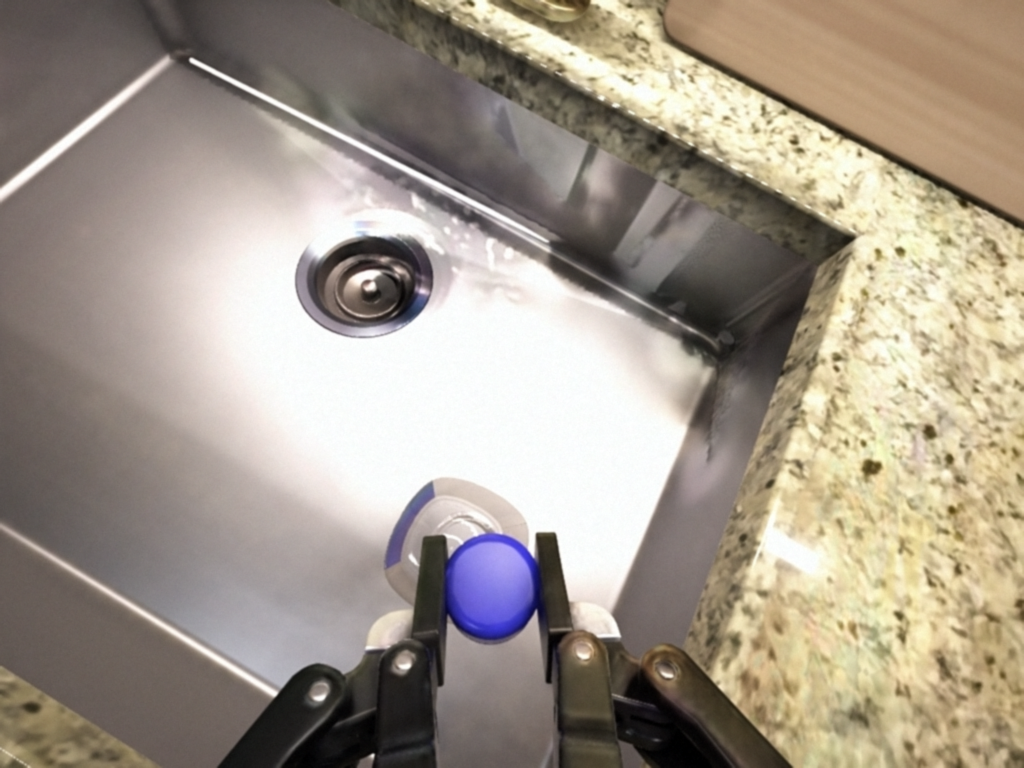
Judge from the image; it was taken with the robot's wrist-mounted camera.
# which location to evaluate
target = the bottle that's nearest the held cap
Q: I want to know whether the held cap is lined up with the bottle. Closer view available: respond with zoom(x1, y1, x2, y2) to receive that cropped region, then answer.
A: zoom(350, 460, 610, 720)
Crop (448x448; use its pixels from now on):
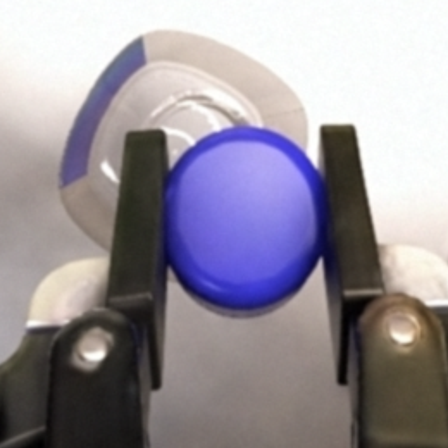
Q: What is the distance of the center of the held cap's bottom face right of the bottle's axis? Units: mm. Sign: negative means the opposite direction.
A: 7.9
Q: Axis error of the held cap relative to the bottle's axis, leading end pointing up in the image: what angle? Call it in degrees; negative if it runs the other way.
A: -15
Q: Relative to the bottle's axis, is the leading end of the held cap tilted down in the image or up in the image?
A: down
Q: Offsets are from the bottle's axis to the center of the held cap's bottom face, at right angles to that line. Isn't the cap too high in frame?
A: No
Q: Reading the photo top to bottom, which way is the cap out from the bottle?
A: Toward the bottom
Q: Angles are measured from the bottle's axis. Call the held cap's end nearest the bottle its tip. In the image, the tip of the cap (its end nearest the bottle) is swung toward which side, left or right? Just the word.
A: right
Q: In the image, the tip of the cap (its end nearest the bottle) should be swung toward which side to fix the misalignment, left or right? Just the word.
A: left
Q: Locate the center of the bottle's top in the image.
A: [200, 153]
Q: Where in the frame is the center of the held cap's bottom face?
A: [243, 231]
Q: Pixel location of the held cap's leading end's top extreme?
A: [244, 152]
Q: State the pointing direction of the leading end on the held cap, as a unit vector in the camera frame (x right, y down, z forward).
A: [-0.04, 0.55, 0.84]
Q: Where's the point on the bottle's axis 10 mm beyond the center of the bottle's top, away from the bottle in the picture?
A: [202, 154]
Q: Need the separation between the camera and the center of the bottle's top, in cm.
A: 19.4 cm
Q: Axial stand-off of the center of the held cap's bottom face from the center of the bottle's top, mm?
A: Can't tell exactly from nearly end-on: probably 15 to 35 mm. A side view would help.
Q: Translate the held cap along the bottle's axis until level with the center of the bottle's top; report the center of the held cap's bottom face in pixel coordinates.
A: [234, 221]
